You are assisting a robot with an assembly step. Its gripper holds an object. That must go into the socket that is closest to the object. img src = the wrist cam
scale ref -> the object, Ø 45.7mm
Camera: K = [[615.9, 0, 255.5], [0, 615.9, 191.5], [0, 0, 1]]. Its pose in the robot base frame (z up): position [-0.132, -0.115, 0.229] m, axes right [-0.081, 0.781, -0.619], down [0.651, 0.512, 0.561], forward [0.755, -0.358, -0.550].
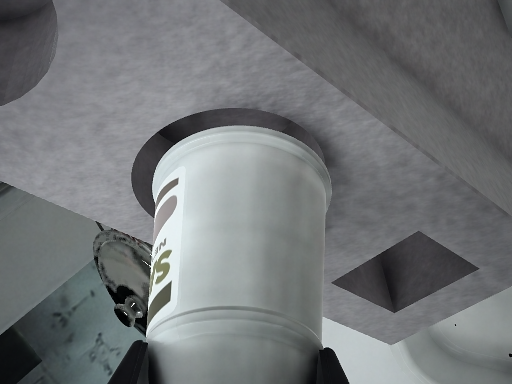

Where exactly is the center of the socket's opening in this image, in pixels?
(229, 180)
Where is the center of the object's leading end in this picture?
(242, 189)
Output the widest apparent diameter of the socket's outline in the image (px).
194 px
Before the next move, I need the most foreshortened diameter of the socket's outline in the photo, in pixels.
129 px
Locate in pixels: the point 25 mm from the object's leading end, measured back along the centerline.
(239, 270)
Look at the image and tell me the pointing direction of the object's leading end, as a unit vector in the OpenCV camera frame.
[0.01, -0.75, 0.66]
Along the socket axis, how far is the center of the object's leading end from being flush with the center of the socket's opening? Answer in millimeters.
3.9 mm
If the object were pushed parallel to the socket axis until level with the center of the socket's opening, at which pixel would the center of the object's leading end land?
(241, 178)
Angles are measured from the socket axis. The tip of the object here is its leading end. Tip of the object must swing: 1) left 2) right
1
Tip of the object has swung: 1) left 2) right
2
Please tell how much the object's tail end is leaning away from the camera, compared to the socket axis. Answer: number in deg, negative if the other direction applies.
-1
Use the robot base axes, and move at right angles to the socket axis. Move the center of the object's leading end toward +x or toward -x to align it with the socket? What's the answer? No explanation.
+x
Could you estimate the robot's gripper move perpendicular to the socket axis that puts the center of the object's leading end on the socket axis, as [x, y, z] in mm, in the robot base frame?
[0.8, -2.2, 2.1]
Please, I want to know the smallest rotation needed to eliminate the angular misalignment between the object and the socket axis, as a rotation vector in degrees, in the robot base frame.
[-6, 0, 0]
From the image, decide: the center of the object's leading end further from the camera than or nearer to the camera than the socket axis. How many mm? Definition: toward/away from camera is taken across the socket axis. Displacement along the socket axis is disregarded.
Nearer, 0.5 mm
